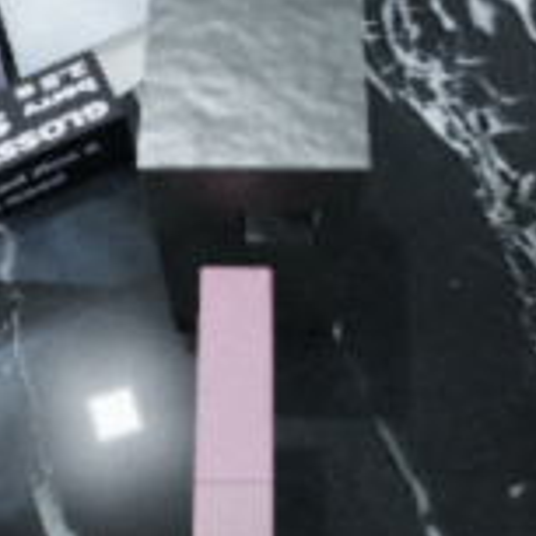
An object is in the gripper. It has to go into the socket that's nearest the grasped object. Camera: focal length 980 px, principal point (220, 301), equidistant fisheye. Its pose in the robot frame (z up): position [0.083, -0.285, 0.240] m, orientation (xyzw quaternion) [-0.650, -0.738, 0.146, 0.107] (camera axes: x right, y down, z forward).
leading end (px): (235, 284)
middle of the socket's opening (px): (278, 226)
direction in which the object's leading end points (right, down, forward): [0.02, -0.85, 0.52]
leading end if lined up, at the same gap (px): (279, 285)
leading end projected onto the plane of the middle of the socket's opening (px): (236, 225)

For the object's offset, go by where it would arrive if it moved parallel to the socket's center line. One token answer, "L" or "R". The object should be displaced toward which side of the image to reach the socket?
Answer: R

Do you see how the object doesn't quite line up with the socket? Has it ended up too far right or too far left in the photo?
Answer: It's ended up too far left.

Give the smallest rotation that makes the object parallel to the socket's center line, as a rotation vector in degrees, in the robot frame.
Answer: [-1, 10, -1]

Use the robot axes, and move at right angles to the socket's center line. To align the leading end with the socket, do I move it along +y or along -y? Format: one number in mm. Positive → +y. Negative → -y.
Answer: 8.3

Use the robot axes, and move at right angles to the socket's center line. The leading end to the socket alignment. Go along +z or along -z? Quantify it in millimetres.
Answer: -z, 0.4 mm

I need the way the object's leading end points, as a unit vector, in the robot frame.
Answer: [-0.98, -0.12, -0.18]

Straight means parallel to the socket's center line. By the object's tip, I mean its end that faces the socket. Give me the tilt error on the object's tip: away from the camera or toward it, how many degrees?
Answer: Away from the camera, 10°
